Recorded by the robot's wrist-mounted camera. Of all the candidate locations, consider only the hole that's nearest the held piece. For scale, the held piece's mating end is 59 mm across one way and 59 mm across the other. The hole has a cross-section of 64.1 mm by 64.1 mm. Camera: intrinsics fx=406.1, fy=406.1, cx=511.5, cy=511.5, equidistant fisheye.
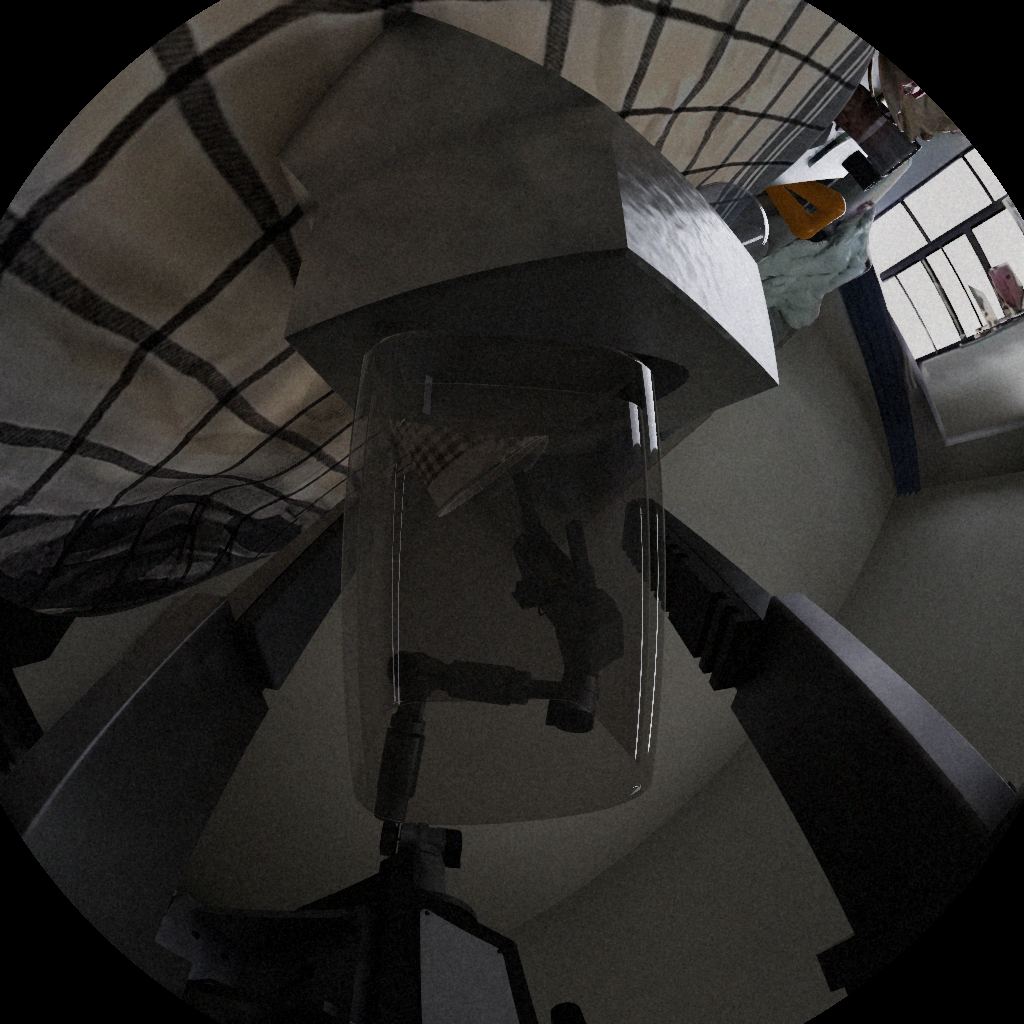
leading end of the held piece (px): (500, 390)
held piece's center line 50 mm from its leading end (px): (496, 608)
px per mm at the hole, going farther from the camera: 1.2
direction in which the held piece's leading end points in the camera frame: [0.01, -1.00, 0.08]
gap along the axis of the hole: 1.9 mm
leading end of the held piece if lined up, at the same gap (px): (533, 400)
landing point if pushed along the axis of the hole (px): (500, 382)
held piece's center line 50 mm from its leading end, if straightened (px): (493, 605)
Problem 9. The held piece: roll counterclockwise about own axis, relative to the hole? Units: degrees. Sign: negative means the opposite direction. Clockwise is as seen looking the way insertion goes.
-1
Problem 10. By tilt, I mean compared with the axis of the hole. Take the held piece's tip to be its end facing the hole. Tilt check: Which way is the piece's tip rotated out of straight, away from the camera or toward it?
The tip is rotated 4° away from the camera.
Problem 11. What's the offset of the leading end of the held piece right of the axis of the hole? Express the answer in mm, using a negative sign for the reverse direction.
-8.2
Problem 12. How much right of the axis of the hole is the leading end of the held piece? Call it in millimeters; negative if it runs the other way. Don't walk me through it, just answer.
-8.2
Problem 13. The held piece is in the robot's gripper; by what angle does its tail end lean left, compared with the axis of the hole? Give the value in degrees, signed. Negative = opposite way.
-1
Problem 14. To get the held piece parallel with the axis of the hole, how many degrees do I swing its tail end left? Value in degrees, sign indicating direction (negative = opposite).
1
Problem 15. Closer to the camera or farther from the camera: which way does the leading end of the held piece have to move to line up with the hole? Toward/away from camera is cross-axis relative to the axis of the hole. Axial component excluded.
farther
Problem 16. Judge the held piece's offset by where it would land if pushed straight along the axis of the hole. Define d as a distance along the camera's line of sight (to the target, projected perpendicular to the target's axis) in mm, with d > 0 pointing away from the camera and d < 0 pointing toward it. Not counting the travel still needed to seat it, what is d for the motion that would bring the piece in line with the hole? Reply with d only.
7.7
